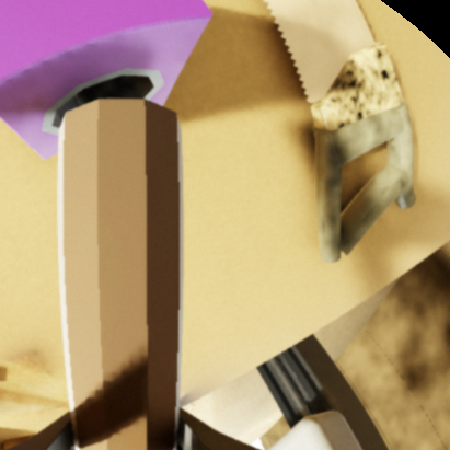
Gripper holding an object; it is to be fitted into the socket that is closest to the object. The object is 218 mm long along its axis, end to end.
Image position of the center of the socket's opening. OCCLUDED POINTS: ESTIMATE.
(103, 103)
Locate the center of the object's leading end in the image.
(120, 124)
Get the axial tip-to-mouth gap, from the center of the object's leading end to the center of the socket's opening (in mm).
15 mm
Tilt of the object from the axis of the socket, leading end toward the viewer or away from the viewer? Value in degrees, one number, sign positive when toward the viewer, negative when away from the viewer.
-12
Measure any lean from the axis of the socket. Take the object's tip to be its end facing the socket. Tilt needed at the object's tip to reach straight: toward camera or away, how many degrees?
Toward, 12°
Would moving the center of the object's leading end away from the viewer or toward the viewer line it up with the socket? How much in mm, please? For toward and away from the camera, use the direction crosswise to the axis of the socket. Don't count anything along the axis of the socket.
away, 14 mm
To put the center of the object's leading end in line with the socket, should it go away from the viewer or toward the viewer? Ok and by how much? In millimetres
away, 14 mm
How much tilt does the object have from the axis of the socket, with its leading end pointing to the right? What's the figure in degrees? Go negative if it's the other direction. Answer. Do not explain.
22
